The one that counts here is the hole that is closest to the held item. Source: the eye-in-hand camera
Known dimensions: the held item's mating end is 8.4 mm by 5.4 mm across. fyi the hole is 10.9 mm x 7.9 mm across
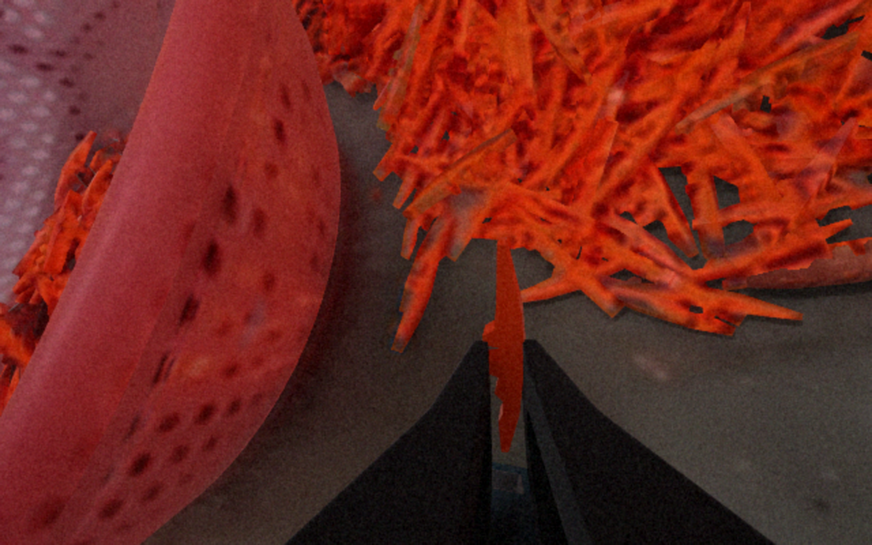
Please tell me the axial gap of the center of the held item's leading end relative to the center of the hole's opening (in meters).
0.0129

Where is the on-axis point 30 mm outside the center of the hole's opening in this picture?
x=520, y=363

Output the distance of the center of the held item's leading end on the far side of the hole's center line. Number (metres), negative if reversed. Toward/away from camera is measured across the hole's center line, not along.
-0.0072

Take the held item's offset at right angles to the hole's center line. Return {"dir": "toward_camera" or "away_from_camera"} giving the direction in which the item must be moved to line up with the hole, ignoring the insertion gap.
{"dir": "away_from_camera"}

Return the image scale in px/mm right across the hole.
4.2

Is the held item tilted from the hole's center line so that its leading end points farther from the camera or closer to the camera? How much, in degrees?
13.7° farther

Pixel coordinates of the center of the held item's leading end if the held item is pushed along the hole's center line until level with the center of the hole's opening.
x=496, y=495

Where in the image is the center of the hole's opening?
x=498, y=479

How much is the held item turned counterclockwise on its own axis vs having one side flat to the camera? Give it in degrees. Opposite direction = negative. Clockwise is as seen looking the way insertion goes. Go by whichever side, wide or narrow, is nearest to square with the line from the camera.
-4.0

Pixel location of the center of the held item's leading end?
x=506, y=444

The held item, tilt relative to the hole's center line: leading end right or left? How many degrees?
8.4° right

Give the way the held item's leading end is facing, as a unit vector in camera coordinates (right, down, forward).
[0.05, 0.94, 0.33]

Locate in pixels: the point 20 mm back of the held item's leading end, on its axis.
x=506, y=367

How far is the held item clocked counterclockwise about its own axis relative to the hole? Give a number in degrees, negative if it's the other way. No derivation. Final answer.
-6.6

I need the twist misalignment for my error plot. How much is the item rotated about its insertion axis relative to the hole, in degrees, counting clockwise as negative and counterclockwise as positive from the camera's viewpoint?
-6.6°
